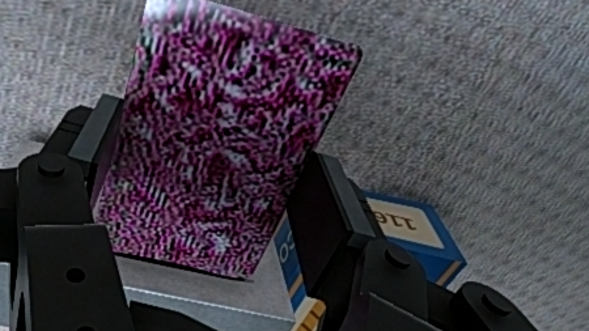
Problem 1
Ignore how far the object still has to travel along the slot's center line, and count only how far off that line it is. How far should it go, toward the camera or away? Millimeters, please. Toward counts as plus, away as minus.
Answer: -8 mm

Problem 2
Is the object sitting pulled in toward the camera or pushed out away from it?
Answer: Pulled in toward the camera, 8 mm.
